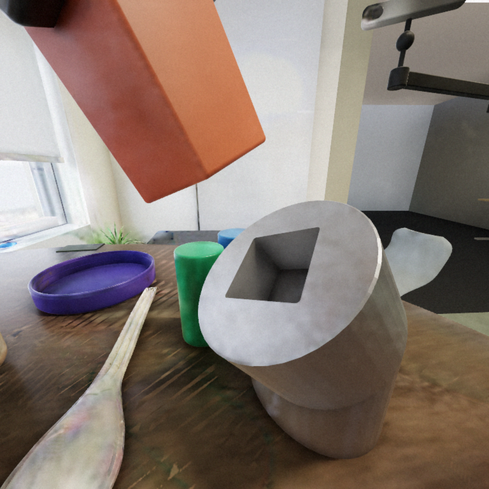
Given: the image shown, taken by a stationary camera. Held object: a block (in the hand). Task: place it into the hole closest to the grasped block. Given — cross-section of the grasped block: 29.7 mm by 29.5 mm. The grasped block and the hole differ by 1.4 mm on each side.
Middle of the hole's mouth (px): (271, 262)
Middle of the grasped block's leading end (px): (206, 173)
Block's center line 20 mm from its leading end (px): (168, 101)
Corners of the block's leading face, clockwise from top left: (145, 205), (206, 169), (268, 140), (207, 179)
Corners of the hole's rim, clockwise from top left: (254, 237), (320, 226), (299, 303), (223, 297)
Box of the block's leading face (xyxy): [145, 140, 268, 205]
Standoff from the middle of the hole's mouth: 39.6 mm
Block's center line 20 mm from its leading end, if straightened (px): (156, 107)
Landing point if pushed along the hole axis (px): (271, 257)

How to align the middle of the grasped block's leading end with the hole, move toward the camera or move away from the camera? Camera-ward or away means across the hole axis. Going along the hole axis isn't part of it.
Toward

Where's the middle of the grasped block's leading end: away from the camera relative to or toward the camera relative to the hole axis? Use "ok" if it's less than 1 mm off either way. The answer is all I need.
Away

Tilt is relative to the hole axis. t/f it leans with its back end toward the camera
false

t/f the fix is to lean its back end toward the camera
true

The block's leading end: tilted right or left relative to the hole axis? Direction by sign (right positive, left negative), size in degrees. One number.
-10

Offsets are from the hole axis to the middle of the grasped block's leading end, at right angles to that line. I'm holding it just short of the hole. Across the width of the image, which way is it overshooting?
To the right.

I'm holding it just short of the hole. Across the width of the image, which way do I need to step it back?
To the left.
